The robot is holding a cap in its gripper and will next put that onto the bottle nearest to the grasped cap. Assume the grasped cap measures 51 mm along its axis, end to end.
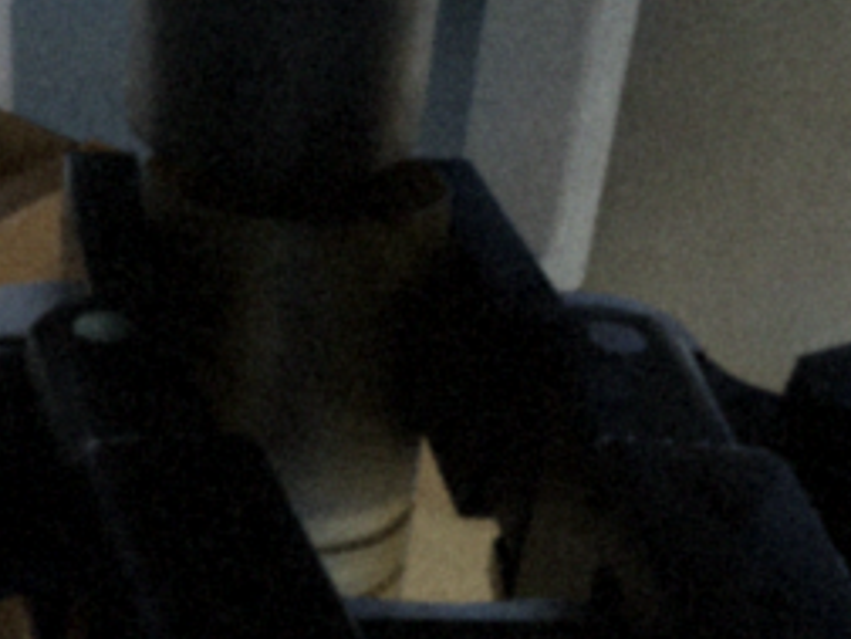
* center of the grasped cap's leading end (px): (295, 172)
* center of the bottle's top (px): (271, 114)
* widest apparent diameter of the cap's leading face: 310 px
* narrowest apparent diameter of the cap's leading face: 88 px
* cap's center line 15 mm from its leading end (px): (281, 314)
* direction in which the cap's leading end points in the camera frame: [0.04, -0.94, -0.33]
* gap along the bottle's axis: 4.7 mm
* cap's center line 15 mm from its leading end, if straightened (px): (283, 300)
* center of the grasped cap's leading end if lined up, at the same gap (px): (268, 156)
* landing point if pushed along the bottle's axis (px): (299, 130)
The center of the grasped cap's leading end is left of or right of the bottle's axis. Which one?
right
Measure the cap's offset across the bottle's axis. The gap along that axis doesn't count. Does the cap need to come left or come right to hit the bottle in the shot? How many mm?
Left, 2.8 mm
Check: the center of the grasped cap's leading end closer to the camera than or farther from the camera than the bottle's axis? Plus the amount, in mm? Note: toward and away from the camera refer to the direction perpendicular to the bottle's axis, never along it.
3.0 mm closer
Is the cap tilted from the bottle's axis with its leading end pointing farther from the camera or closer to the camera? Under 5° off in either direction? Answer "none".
farther
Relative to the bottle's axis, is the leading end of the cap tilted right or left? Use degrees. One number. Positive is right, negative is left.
1
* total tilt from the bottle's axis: 12°
